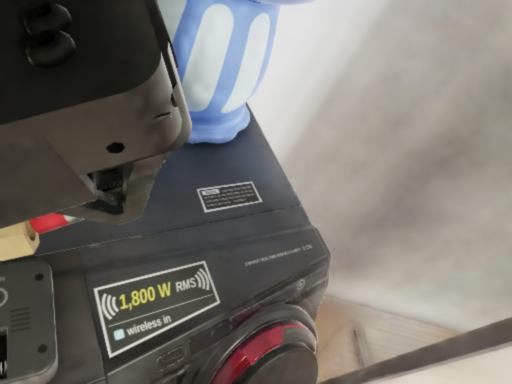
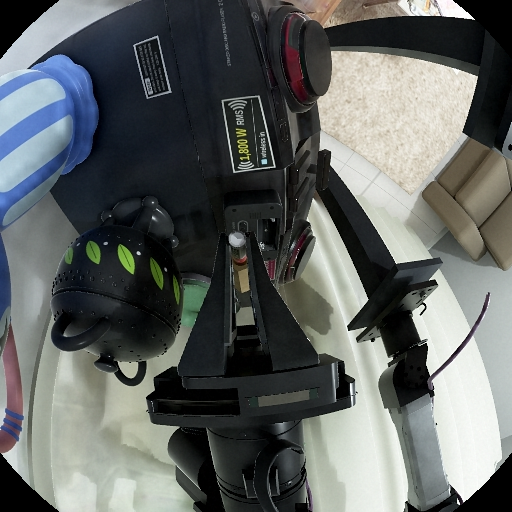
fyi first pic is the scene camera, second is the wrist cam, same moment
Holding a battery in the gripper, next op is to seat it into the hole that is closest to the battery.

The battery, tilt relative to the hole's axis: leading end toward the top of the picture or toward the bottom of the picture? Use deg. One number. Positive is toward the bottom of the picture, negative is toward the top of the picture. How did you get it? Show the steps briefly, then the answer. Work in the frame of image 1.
Leading end at [32, 222]
10 mm back along its center line: [57, 214]
If it were straight, that would be at [60, 217]
The difference has a component of 3.1 px toward the top of the picture
At about 2.52 px/mm, that's 3.1 / 2.52 = 1.2 mm
Its rear end leans asin(1.2 / 10) = 7° that way, so its leading end points toward the bottom of the picture
Answer: +7
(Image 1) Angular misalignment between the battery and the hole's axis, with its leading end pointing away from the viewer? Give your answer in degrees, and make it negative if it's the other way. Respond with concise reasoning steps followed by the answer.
If it were straight, the battery would be seen about 77° from end-on
It's seen about 65° from end-on
Its rear end leans 77 - 65 = 12° toward the viewer, so its leading end points away from the viewer
Answer: +12
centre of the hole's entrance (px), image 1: [29, 224]
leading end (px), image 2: [239, 256]
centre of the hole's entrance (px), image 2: [240, 257]
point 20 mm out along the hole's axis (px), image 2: [239, 244]
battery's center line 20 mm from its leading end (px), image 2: [238, 249]
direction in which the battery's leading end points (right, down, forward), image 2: [-0.04, 0.24, 0.97]
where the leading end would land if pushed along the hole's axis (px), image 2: [240, 257]
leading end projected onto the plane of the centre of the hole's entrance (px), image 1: [30, 223]
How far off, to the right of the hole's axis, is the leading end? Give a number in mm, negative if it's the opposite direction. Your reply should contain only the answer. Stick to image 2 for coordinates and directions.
-0.5
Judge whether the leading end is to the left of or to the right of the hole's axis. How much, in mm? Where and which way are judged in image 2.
0.5 mm left
